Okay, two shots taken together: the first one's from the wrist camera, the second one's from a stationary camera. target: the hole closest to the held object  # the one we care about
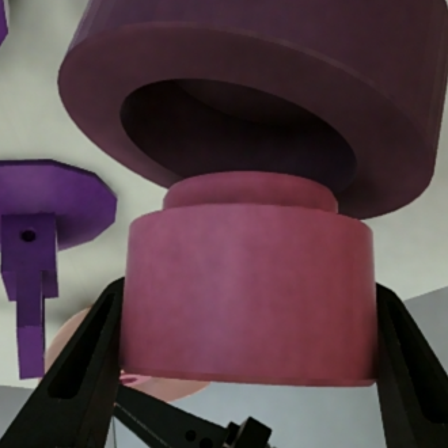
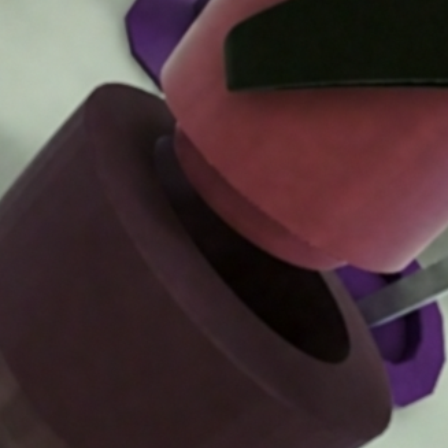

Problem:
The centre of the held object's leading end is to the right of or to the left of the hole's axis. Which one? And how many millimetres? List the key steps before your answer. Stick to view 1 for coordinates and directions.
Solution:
Leading end at (248,197), hole at (234,151)
Gap along the axis ≈ 11.3 mm
Pushed straight in, it lands at (257,166)
Its miss has a component of 26.4 px right
Scale that way ≈ 3.06 px/mm
Offset = 26.4 / 3.06 = 8.6 mm
Answer: 8.6 mm right
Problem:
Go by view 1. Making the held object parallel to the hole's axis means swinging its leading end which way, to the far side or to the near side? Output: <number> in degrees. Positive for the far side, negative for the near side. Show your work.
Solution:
If it were straight, the held object would be seen about 69° from end-on
It's seen about 74° from end-on
Its back end leans 74 - 69 = 5° to the far side, so its leading end points to the near side
Answer: +5
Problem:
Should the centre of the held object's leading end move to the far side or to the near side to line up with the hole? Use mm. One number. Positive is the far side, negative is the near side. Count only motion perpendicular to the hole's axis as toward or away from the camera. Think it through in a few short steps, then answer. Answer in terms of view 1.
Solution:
View 1: leading end at (248,197), hole at (234,151)
View 2: leading end at (264,190), hole at (260,243)
Let g be the gap along the axis, d the offset away from view 1's camera, and s the offset to the right in view 1
s ≈ 8.6 mm
In view 1 it looks 13.2 mm out along the axis: 0.9 g + 0.43 d - 0.01 s = 13.2
In view 2 it looks -9.6 mm across the axis (down is positive): -0.95 d - 0.32 s = -9.6
Solving: g = 11.3 mm, d = 7.2 mm
Answer: -7.2
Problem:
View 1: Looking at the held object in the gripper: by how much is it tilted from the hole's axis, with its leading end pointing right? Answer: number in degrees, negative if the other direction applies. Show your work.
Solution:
Leading end at (248,197)
50 mm back along its center line: (245,356)
If it were straight, that would be at (207,349)
The difference has a component of 39.4 px right
At about 3.37 px/mm, that's 39.4 / 3.37 = 11.7 mm
Its back end leans asin(11.7 / 50) = 14° that way, so its leading end points left
Answer: -14
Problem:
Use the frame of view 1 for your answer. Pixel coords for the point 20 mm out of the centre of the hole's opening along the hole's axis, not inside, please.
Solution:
(217,207)
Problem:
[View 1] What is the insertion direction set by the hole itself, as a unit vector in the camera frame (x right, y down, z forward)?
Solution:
[0.28, -0.90, 0.32]
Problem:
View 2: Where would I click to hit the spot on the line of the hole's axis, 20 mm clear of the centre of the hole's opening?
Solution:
(317,196)
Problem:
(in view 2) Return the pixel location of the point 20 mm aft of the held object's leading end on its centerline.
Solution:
(313,132)
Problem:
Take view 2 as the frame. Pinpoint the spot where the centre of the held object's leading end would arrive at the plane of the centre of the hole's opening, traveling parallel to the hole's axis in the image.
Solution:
(231,218)
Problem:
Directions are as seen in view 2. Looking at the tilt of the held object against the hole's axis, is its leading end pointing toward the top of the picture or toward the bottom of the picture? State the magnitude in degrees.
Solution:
8° down
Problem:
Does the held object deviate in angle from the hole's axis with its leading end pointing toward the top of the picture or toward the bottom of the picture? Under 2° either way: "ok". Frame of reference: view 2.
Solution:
down
